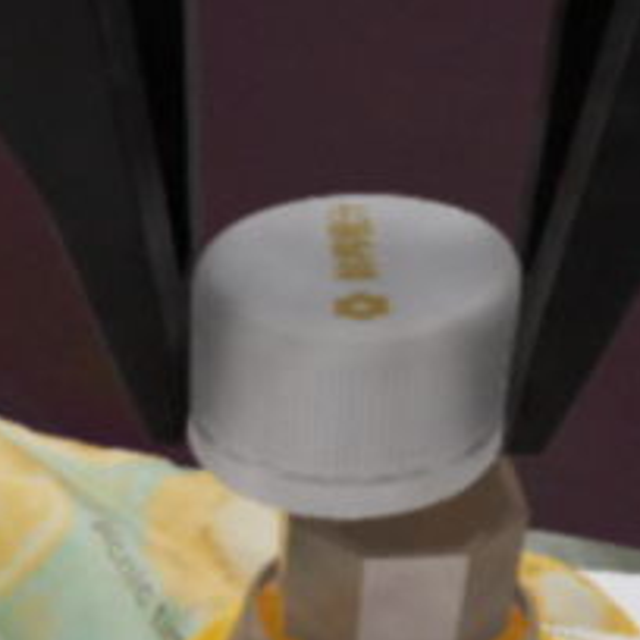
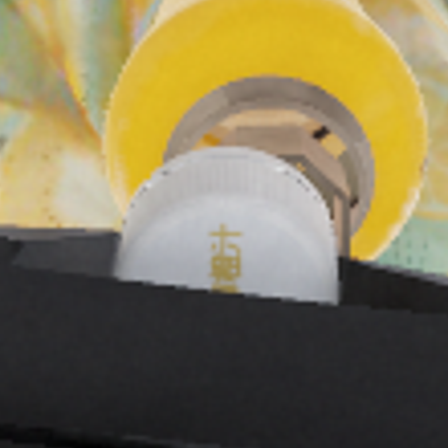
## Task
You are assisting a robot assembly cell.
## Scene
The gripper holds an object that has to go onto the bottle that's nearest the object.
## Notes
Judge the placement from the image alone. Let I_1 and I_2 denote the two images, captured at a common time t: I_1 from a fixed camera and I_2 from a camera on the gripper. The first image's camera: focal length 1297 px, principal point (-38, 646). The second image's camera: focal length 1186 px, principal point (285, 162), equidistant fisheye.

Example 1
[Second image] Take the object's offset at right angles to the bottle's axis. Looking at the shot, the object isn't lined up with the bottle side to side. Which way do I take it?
Right
